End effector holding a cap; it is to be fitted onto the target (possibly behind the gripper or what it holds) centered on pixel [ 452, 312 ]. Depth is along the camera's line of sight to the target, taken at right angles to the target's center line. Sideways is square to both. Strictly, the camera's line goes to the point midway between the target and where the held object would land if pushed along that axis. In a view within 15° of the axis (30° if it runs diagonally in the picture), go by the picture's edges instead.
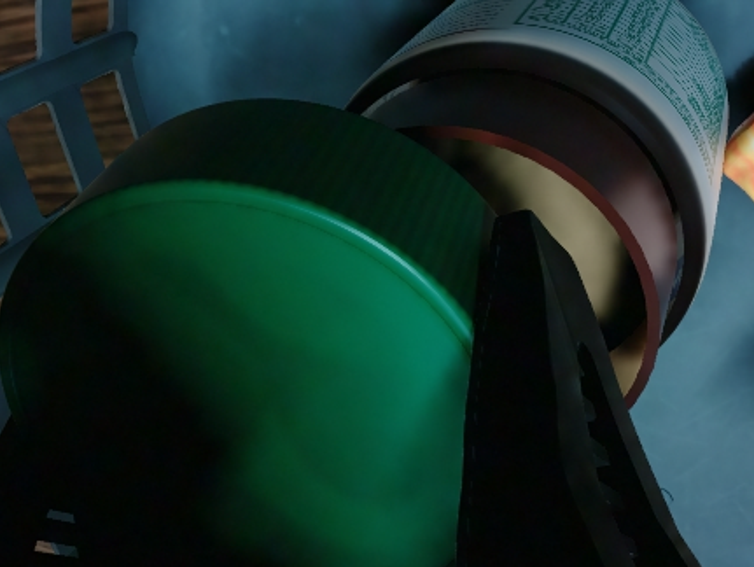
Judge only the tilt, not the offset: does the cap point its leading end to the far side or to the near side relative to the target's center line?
Far side

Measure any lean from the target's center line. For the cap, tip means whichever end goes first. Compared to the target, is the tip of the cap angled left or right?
Left.

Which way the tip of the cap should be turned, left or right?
It should be turned to the right.
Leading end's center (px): (297, 329)
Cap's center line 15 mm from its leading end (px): (263, 394)
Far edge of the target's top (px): (369, 424)
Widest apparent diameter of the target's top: 402 px
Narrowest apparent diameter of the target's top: 322 px
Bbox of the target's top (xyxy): [275, 128, 659, 465]
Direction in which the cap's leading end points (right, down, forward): [0.27, -0.56, 0.79]
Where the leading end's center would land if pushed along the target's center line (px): (341, 272)
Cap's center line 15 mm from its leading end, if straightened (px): (248, 392)
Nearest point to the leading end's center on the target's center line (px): (417, 375)
